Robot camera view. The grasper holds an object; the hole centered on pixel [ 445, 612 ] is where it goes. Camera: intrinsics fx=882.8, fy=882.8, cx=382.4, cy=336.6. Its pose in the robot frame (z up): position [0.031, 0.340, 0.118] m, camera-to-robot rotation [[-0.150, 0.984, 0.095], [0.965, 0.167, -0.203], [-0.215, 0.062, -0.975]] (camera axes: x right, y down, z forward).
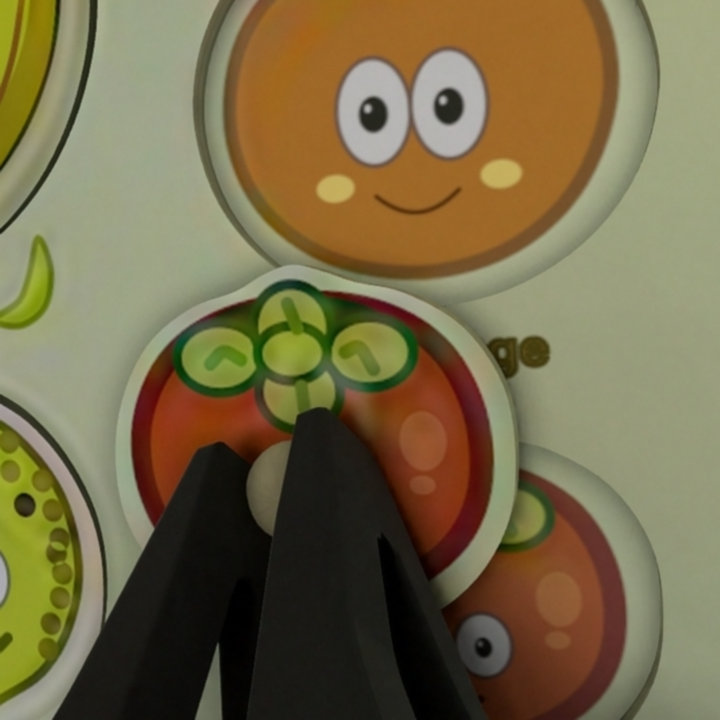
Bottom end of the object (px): (312, 450)
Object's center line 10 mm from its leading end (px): (284, 466)
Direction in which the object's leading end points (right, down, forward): [0.25, -0.07, 0.97]
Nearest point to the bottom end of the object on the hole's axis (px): (442, 618)
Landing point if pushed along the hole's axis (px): (317, 447)
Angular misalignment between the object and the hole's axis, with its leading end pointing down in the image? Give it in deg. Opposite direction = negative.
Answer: -1
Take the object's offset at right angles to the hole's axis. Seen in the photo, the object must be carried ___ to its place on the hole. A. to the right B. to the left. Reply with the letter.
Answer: A
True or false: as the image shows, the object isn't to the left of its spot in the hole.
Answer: False
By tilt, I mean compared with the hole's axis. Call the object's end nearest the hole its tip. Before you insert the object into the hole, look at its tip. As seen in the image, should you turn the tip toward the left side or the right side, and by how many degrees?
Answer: The left side, 2 degrees
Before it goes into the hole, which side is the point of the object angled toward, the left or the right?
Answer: It's angled toward the right.
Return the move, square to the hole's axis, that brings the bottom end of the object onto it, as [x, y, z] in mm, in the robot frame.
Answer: [18.0, 20.2, 0.0]
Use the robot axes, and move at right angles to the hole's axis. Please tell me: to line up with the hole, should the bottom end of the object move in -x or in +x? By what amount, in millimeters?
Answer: 18.0 mm +x
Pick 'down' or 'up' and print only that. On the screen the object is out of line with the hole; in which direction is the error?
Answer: up
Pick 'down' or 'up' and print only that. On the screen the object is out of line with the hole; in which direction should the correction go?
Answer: down
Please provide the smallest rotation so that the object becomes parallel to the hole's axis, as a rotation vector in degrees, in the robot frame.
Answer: [-2, -1, 0]
